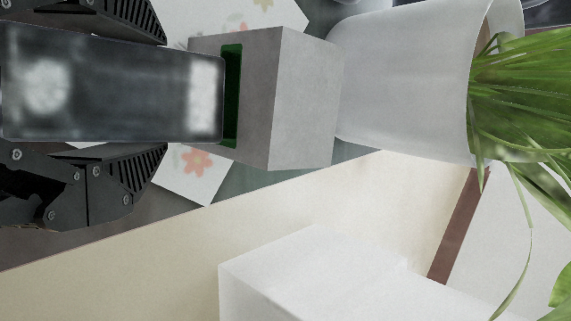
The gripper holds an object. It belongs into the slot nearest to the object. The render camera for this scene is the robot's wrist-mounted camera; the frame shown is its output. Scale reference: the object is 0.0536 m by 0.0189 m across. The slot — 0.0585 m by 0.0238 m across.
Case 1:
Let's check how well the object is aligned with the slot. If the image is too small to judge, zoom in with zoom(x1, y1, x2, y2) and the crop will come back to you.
zoom(0, 0, 320, 320)
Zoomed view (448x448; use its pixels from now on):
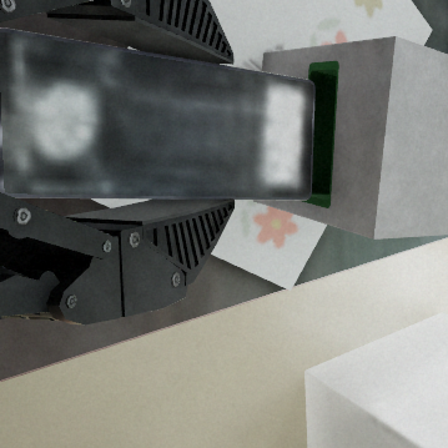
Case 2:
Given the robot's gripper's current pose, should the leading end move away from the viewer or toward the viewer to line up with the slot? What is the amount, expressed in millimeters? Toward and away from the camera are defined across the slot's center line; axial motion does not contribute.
toward, 3.5 mm
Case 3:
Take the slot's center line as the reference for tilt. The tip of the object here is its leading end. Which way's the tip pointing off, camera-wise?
Toward the camera.
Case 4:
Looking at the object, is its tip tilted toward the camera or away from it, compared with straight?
toward
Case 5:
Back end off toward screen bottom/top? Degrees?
Toward screen bottom, 2°
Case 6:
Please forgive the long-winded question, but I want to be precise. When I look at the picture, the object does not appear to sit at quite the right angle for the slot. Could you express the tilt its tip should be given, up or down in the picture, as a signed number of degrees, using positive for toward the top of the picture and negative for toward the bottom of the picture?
-2°
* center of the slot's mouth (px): (319,134)
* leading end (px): (306,140)
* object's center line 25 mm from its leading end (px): (253,136)
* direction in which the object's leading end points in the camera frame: [0.80, -0.02, 0.59]
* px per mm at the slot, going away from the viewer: 1.3
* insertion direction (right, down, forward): [0.71, -0.02, 0.70]
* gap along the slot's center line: 4.3 mm
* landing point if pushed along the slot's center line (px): (314,141)
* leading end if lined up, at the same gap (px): (311,133)
